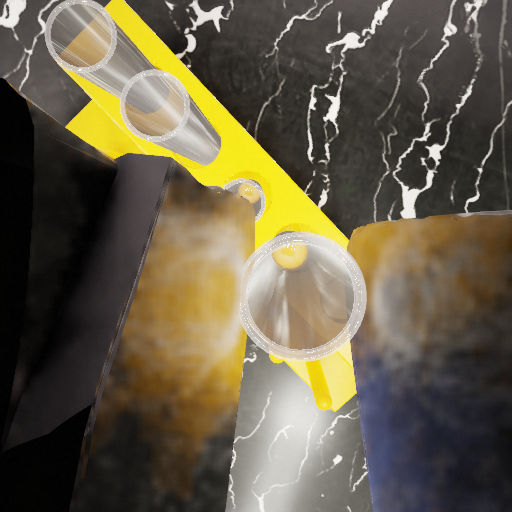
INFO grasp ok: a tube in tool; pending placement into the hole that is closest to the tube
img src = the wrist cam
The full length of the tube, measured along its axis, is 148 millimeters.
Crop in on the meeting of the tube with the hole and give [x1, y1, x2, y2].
[230, 190, 380, 340]
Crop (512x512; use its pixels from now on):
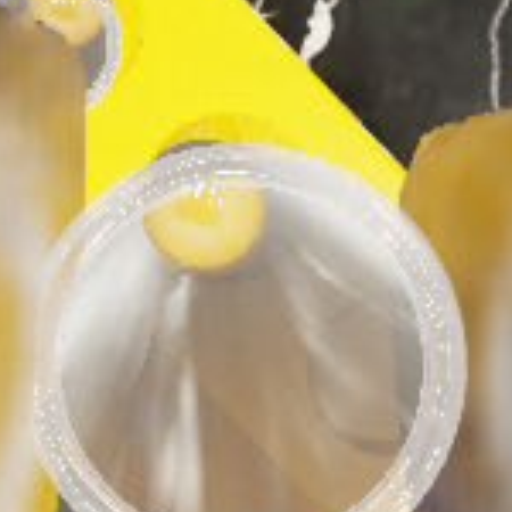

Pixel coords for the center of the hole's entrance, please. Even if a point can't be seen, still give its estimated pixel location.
[227, 198]

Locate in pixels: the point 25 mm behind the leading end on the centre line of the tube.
[204, 215]

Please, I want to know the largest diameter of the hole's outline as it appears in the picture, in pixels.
170

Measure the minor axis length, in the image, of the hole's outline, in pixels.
167

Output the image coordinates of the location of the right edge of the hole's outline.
[312, 198]

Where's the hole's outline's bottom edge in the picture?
[226, 282]

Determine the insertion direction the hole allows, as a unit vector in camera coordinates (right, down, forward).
[0.01, -0.13, 0.99]

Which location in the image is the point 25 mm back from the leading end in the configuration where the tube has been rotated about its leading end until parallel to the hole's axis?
[214, 237]

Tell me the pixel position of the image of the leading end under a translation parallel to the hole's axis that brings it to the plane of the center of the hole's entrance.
[189, 173]

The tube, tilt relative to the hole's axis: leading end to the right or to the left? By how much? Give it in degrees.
2 degrees right

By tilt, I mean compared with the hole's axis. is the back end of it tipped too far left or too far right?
left

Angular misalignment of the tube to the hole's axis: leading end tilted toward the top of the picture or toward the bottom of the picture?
Down

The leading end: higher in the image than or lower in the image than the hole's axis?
Higher
